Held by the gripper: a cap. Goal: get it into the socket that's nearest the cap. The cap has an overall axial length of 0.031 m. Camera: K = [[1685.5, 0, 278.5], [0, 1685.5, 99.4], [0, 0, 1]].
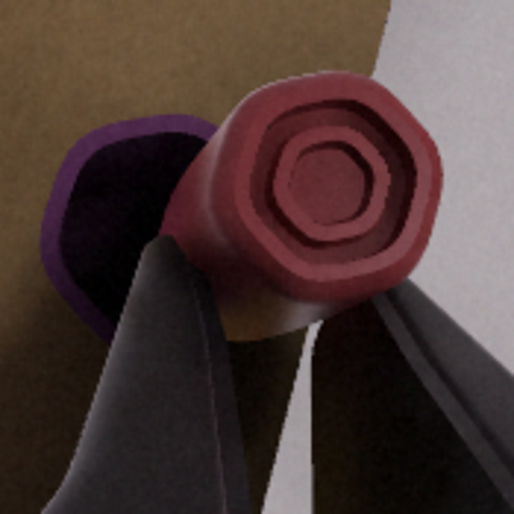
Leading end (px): [249, 247]
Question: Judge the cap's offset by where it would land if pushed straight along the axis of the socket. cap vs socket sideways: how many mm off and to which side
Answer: 5.2 mm, right
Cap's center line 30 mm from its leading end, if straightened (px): [407, 128]
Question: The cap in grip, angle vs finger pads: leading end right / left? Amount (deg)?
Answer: Right, 1 deg
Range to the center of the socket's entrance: 11.4 cm
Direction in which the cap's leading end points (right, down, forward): [-0.15, 0.19, 0.97]
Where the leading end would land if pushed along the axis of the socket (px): [240, 254]
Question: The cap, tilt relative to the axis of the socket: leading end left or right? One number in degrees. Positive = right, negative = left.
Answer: 7
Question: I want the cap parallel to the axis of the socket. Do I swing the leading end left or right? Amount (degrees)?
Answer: Left, 7 deg
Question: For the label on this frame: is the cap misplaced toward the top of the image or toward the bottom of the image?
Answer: Bottom
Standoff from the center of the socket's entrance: 2.4 mm
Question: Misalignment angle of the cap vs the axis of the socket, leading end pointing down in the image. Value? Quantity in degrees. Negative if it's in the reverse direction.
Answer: -6
